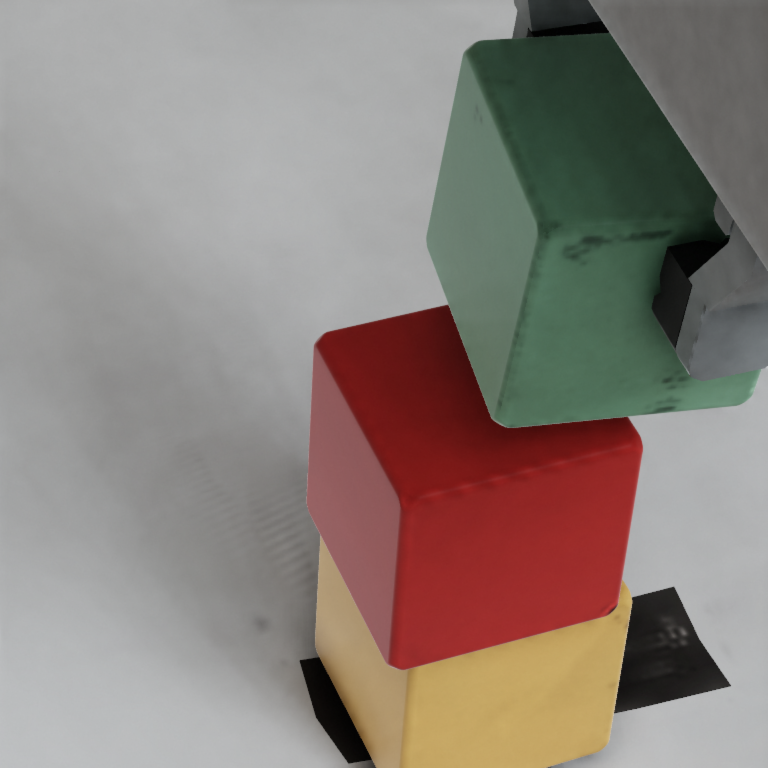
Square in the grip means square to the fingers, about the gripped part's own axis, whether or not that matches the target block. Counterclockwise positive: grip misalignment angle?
-7°
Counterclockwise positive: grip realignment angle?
+7°
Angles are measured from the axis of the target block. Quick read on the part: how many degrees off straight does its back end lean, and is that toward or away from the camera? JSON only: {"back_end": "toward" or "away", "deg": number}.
{"back_end": "toward", "deg": 2}
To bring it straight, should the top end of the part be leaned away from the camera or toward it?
Lean it 2 degrees away from the camera.
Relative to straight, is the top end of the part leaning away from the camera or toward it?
It leans 2 degrees toward the camera.
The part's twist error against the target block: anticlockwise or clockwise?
The twist error is clockwise.
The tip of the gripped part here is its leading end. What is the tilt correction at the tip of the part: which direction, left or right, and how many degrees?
Right, 5°
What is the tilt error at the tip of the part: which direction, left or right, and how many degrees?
Left, 5°
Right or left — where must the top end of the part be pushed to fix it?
It must be pushed to the left.
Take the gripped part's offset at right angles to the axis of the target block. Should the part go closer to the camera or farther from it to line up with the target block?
Farther
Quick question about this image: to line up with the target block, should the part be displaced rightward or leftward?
It should be displaced leftward.
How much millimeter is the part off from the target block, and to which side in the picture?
17.7 mm to the right
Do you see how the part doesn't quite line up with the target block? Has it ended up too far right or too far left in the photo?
It's ended up too far right.
